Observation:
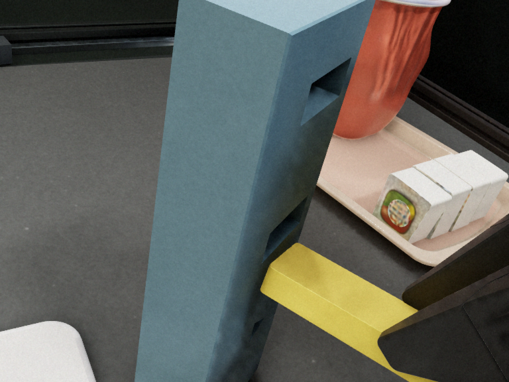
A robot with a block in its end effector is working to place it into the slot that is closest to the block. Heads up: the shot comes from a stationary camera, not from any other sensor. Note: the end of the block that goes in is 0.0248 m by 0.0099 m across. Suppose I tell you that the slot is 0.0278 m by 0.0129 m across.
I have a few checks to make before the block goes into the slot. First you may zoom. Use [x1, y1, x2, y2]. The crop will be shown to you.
[210, 102, 490, 382]
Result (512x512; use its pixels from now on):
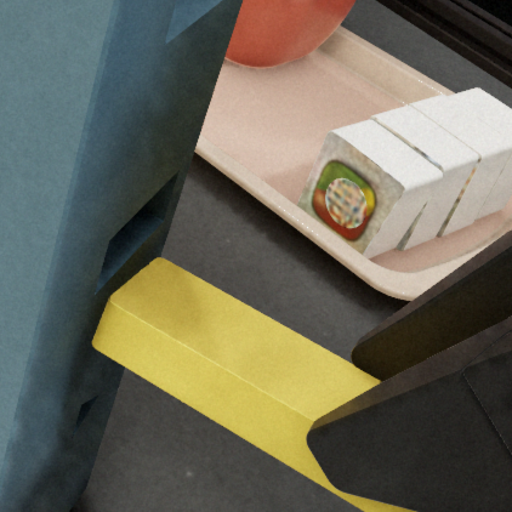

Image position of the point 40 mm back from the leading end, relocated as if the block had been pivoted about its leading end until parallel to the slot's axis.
(322, 406)

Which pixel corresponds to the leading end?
(124, 297)

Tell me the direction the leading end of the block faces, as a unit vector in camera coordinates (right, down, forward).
[-0.83, -0.45, 0.32]

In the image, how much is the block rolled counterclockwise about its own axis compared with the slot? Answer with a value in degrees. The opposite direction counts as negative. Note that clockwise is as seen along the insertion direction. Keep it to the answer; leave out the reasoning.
-14

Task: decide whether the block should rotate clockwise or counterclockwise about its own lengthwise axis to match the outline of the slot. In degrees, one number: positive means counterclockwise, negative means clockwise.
14

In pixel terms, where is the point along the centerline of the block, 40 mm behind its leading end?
(320, 410)

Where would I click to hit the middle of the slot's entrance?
(138, 230)

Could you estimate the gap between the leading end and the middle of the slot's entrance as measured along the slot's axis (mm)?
2.4 mm

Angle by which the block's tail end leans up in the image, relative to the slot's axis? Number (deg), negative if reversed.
-1

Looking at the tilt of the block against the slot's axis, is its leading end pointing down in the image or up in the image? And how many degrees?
up, 1 degree

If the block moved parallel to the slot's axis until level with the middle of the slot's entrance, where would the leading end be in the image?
(113, 291)

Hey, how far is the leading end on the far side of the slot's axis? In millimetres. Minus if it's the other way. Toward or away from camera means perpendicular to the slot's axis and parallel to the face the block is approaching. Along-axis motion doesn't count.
4.8

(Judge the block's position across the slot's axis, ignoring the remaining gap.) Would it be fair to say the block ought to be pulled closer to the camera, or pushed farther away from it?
pulled

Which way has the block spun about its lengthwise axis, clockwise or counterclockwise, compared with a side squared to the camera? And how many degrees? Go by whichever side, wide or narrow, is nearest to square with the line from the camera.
counterclockwise, 30 degrees
